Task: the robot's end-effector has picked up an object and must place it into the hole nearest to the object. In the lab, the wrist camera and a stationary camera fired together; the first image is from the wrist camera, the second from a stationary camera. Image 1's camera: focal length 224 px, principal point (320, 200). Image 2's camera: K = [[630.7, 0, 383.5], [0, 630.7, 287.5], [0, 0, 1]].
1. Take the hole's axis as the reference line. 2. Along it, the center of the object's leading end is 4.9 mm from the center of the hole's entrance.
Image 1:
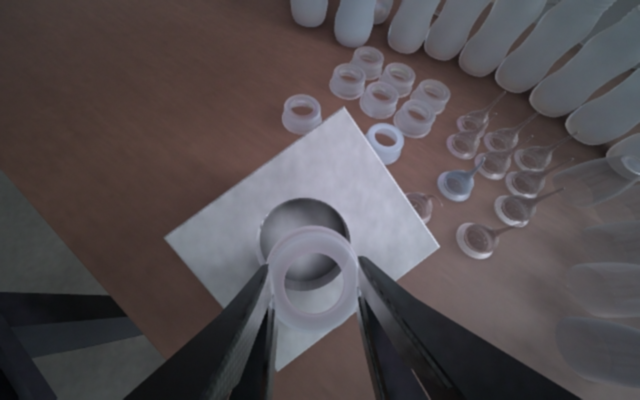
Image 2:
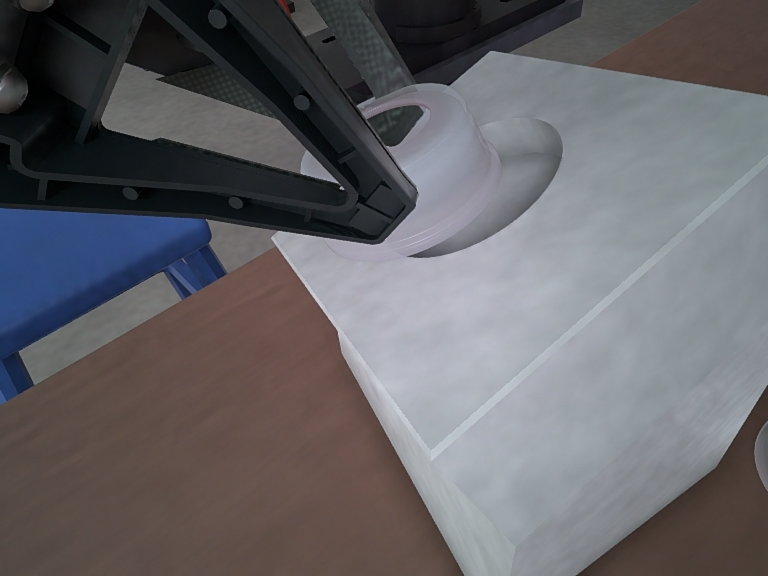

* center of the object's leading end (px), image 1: (312, 272)
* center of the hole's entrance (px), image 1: (303, 245)
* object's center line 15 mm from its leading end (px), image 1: (314, 281)
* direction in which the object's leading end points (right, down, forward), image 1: [-0.06, 0.08, 0.99]
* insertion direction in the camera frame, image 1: [-0.09, -0.07, 0.99]
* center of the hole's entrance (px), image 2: (465, 183)
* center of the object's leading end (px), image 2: (409, 197)
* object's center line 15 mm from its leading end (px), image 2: (384, 143)
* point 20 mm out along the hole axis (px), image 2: (423, 115)
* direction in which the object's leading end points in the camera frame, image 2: [0.39, 0.70, 0.60]
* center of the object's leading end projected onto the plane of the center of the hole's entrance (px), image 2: (419, 212)
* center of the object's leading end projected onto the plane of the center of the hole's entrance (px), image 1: (312, 268)

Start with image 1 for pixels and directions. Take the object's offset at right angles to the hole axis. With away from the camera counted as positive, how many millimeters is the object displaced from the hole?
12.3 mm

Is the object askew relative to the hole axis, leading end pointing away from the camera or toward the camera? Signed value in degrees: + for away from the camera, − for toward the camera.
8.5

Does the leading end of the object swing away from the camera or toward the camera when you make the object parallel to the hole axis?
toward

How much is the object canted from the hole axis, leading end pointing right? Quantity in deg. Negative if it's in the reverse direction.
0.5
